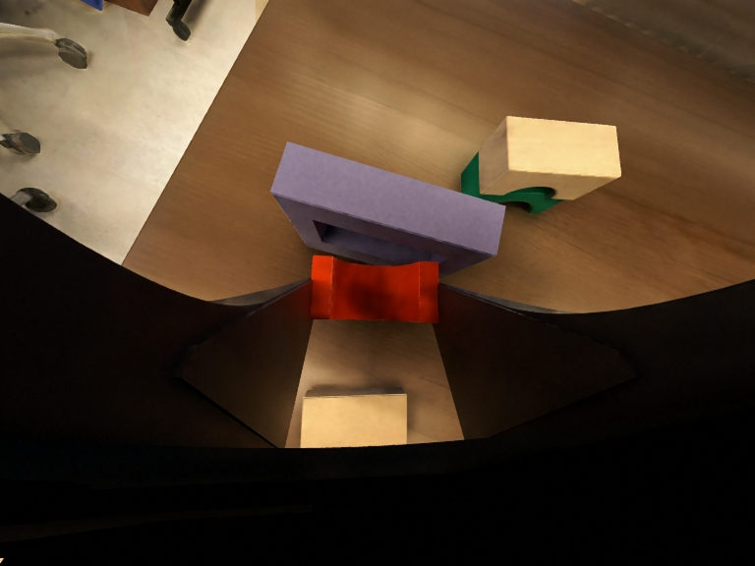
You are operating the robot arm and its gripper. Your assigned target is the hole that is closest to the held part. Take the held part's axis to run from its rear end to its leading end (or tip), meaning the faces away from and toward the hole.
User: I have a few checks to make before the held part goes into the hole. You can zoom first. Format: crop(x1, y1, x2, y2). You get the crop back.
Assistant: crop(240, 110, 530, 400)
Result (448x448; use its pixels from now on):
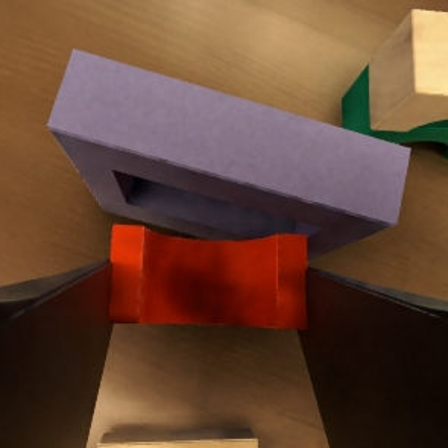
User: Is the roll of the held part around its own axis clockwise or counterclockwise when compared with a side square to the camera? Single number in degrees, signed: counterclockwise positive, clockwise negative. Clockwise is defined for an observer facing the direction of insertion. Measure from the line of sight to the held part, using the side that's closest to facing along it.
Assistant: -5
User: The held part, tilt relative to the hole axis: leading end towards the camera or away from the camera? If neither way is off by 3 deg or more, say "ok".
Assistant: ok
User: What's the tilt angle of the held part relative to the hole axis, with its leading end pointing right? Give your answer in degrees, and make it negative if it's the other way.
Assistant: -12
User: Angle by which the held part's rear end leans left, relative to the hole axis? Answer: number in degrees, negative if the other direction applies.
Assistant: -12
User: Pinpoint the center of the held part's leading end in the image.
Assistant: (208, 237)
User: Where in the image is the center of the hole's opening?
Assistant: (213, 214)
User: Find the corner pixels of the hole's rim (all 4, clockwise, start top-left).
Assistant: (111, 169), (323, 228), (289, 248), (126, 203)
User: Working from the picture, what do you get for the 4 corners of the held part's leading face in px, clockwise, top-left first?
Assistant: (112, 222), (307, 234), (281, 249), (124, 240)
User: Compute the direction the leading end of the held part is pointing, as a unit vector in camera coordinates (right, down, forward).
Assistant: [0.04, -0.99, 0.12]
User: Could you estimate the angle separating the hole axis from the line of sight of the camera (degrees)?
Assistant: 74 deg
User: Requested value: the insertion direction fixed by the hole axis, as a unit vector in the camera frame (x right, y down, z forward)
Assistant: [0.25, -0.96, 0.15]
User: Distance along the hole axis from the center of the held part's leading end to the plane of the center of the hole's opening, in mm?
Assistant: 7.6 mm
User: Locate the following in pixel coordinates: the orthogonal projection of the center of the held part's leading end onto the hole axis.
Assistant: (208, 236)
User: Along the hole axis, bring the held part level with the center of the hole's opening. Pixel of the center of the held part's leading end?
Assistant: (213, 216)
